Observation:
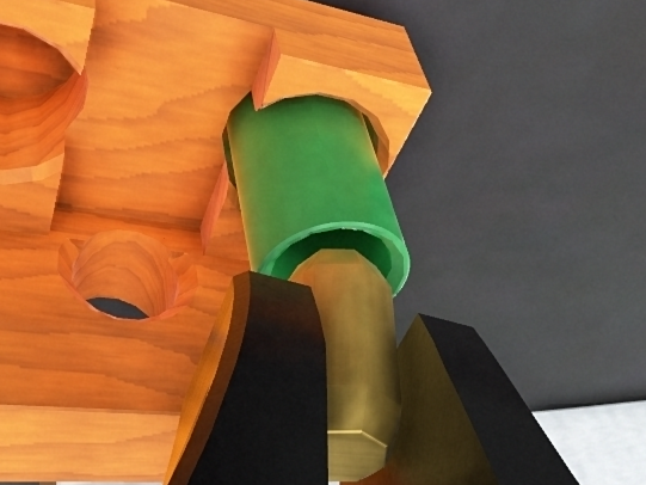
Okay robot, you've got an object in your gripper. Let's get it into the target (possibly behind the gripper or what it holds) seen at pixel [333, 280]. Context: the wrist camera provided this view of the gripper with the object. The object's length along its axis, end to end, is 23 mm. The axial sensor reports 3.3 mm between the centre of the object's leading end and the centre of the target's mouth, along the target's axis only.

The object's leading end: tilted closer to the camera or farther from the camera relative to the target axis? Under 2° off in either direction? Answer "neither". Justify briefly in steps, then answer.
If it were straight, the object would be seen about 50° from end-on
It's seen about 45° from end-on
Its back end leans 50 - 45 = 5° closer to the camera, so its leading end points farther from the camera
=> Farther
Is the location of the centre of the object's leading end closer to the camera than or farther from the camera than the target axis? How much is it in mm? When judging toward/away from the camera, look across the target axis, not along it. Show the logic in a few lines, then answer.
Leading end at (336, 275), target at (333, 280)
Gap along the axis ≈ 3.3 mm
Pushed straight in, it lands at (330, 253)
Its miss has a component of 26.8 px closer to the camera
Scale that way ≈ 5.83 px/mm
Offset = 26.8 / 5.83 = 4.6 mm
=> 4.6 mm closer
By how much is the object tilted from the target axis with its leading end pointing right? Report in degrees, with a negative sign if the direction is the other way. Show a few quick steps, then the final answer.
Leading end at (336, 275)
20 mm back along its center line: (340, 430)
If it were straight, that would be at (377, 436)
The difference has a component of 34.3 px left
At about 10.96 px/mm, that's 34.3 / 10.96 = 3.1 mm
Its back end leans asin(3.1 / 20) = 9° that way, so its leading end points right
=> 9
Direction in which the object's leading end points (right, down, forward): [-0.05, -0.71, 0.70]
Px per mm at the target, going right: 8.8
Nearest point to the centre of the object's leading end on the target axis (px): (339, 302)
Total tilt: 11°
